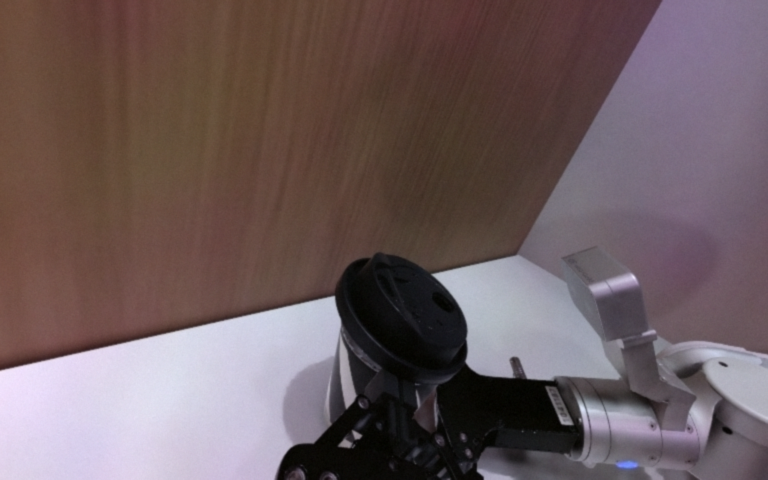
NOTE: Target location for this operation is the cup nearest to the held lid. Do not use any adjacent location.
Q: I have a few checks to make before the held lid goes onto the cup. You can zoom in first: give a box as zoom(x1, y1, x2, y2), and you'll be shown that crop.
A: zoom(170, 190, 460, 480)
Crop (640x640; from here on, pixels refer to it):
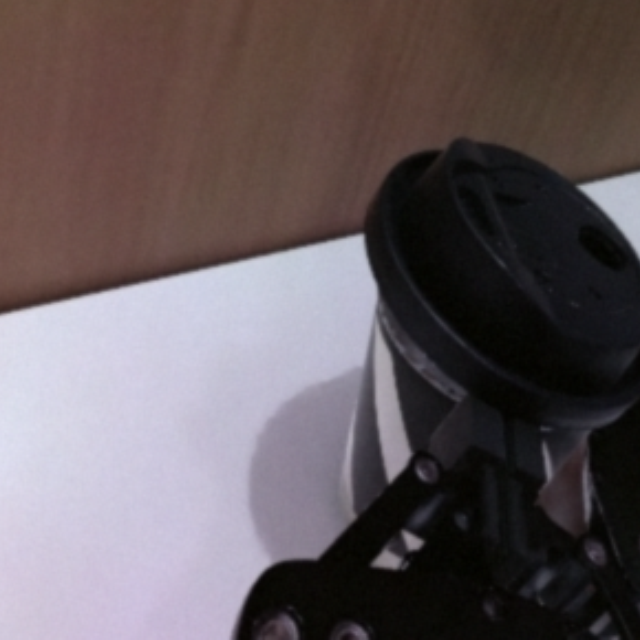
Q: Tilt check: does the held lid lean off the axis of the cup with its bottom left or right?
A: Left
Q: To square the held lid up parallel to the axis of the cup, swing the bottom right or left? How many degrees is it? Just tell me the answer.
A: 12 degrees right
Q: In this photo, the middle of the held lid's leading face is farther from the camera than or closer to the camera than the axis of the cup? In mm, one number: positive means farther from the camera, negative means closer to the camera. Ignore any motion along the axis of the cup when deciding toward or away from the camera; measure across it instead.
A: -23.2
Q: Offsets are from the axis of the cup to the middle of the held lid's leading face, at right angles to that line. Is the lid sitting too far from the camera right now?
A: No
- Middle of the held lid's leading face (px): (507, 279)
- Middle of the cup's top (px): (506, 310)
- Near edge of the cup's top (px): (465, 402)
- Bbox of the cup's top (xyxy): [377, 227, 631, 426]
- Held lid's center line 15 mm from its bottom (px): (536, 243)
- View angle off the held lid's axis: 56 degrees
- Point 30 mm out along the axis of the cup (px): (540, 238)
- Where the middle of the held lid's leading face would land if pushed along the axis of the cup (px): (476, 347)
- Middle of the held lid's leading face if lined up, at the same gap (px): (536, 246)
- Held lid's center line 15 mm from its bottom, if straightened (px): (526, 236)
